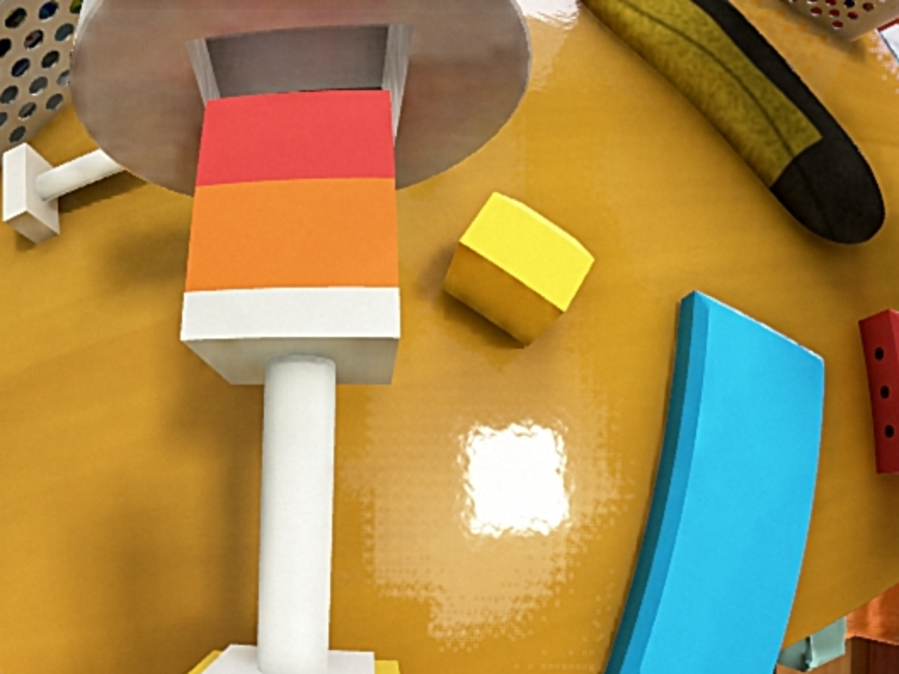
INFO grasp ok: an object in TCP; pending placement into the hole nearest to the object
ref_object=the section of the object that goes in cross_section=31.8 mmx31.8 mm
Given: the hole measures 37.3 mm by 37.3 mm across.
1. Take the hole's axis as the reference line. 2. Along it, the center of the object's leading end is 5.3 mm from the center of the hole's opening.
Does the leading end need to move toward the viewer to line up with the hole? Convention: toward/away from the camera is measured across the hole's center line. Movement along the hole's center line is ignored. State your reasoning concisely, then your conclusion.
Leading end at x=306, y=143, hole at x=304, y=97
Gap along the axis ≈ 5.3 mm
Pushed straight in, it lands at x=304, y=123
Its miss has a component of 25.9 px away from the viewer
Scale that way ≈ 3.16 px/mm
Offset = 25.9 / 3.16 = 8.2 mm
So: Yes
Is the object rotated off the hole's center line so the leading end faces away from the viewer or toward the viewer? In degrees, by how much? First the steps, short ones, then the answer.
Leading end at x=306, y=143
50 mm back along its center line: x=299, y=386
If it were straight, that would be at x=328, y=384
The difference has a component of 1.1 px away from the viewer
At about 1.36 px/mm, that's 1.1 / 1.36 = 0.8 mm
Its tail end leans asin(0.8 / 50) = 1° that way, so its leading end points toward the viewer
So: Toward, 1°
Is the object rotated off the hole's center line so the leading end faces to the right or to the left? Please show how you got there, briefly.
Leading end at x=306, y=143
50 mm back along its center line: x=299, y=386
If it were straight, that would be at x=328, y=384
The difference has a component of 29.3 px to the left
At about 5.94 px/mm, that's 29.3 / 5.94 = 4.9 mm
Its tail end leans asin(4.9 / 50) = 6° that way, so its leading end points to the right
So: Right
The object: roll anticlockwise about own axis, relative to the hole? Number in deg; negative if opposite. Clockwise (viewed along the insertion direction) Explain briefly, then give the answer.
Across its leading end, its midline runs from x=227, y=148 to x=388, y=141
Matched to the hole, that would run from x=226, y=145 to x=388, y=145
So it's rolled about 4° anticlockwise
So: 4
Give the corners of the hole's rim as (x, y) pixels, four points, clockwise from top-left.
x=184, y=41, x=414, y=24, x=393, y=148, x=221, y=161
